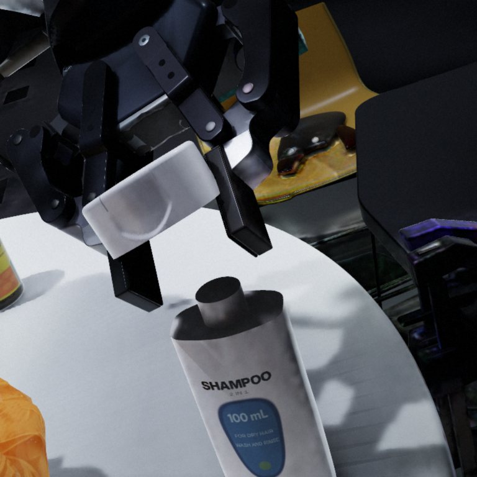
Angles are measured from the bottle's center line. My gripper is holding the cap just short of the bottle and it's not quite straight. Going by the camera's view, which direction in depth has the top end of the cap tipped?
Away from the camera
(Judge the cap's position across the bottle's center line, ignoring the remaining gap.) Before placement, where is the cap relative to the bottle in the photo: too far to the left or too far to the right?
It's too far to the left.
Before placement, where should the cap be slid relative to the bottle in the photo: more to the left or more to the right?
It should be slid more to the right.
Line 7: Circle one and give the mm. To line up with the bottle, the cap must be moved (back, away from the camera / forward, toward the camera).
Back, away from the camera, 2.5 mm
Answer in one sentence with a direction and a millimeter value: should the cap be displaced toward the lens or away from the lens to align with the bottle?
It should be displaced 2.5 mm away from the lens.
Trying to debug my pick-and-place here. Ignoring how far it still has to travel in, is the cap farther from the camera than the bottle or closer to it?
Closer
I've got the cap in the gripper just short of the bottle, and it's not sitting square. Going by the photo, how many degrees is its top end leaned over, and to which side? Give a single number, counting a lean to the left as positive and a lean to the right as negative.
13°
